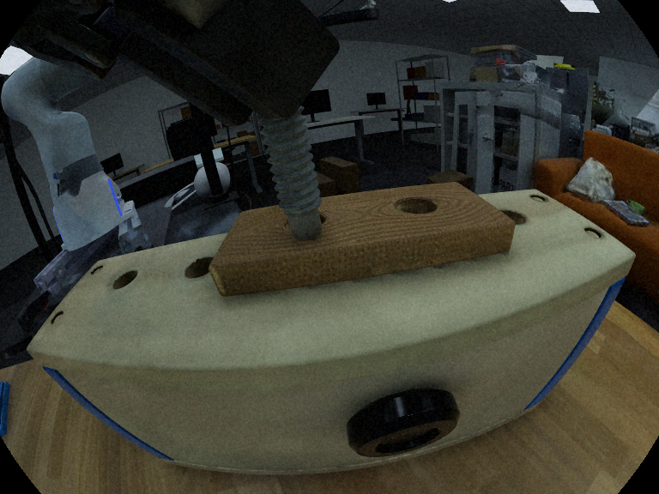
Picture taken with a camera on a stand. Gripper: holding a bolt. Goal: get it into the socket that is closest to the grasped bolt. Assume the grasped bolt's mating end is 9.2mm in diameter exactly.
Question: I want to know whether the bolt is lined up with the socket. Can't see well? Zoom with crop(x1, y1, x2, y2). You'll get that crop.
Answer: crop(200, 120, 380, 300)
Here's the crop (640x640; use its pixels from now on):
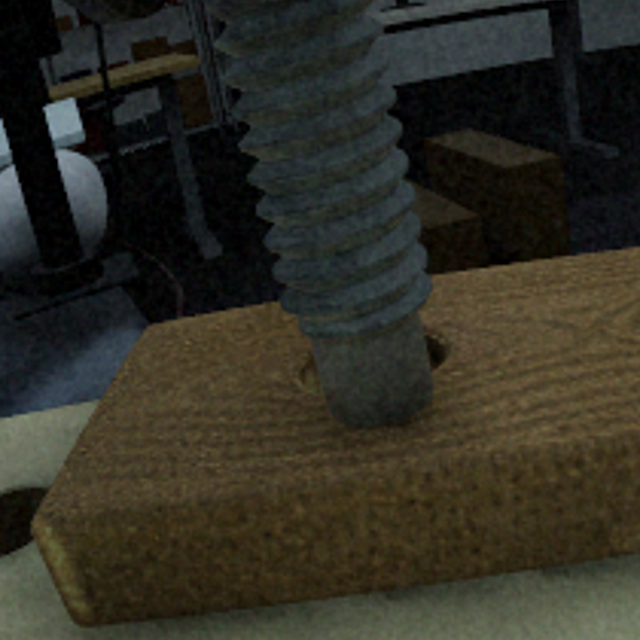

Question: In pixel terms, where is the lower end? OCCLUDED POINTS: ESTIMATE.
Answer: (382, 402)

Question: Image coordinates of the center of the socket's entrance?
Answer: (370, 358)

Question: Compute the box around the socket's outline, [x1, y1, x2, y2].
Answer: [298, 327, 445, 393]

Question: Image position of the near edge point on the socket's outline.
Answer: (377, 390)

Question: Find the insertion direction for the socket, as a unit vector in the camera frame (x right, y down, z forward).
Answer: [0.14, 0.85, 0.50]

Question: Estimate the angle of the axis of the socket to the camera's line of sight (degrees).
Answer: 66.4°

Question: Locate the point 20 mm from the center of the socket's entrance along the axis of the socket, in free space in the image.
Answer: (328, 135)

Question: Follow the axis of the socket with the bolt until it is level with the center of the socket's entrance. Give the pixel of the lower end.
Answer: (383, 406)

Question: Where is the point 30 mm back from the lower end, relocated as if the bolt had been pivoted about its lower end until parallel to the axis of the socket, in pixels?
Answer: (309, 14)

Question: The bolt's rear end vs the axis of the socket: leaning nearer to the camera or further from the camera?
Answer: nearer

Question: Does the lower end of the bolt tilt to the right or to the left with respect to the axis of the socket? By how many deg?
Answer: right, 1.8°

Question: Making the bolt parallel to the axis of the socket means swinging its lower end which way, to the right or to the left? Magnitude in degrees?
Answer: left, 1.8°

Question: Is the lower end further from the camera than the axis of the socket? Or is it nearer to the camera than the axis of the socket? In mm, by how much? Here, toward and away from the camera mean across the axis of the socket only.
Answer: nearer, 9.8 mm
